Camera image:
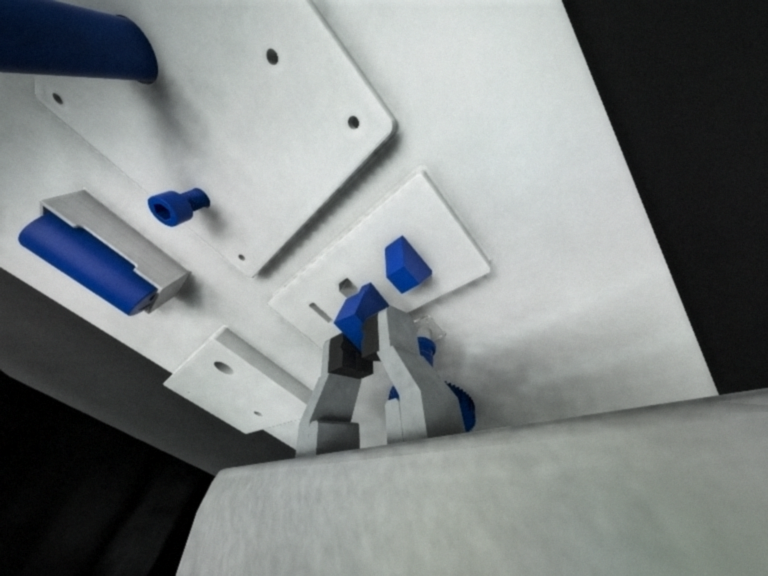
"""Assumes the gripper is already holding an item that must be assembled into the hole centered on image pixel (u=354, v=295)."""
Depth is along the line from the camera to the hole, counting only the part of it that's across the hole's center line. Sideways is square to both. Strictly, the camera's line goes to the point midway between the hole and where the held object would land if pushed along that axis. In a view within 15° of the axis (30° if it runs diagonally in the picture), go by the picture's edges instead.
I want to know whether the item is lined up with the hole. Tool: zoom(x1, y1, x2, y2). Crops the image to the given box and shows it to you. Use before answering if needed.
zoom(310, 230, 430, 350)
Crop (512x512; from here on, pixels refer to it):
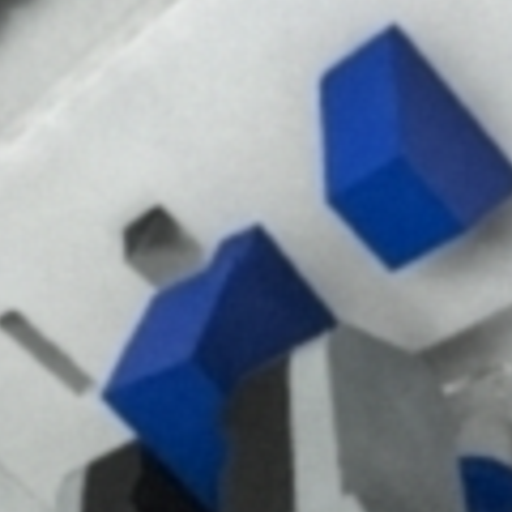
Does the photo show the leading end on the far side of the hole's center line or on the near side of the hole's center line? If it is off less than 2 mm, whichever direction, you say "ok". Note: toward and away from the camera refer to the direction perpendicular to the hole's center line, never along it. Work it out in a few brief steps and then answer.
Leading end at (274, 286), hole at (188, 277)
Gap along the axis ≈ 0.4 mm
Pushed straight in, it lands at (275, 284)
Its miss has a component of 31.1 px to the near side
Scale that way ≈ 6.16 px/mm
Offset = 31.1 / 6.16 = 5.0 mm
Answer: near side
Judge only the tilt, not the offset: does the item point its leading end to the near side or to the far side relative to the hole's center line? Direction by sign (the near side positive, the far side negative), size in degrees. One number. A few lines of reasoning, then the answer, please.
If it were straight, the item would be seen about 42° from end-on
It's seen about 41° from end-on
Its rear end leans 42 - 41 = 1° to the near side, so its leading end points to the far side
Answer: -1
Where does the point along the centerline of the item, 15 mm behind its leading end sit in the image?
(240, 372)
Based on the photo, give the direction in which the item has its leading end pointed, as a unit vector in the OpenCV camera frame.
[0.21, -0.59, 0.78]
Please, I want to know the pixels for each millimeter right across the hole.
8.3
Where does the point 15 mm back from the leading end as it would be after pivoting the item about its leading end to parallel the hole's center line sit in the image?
(237, 372)
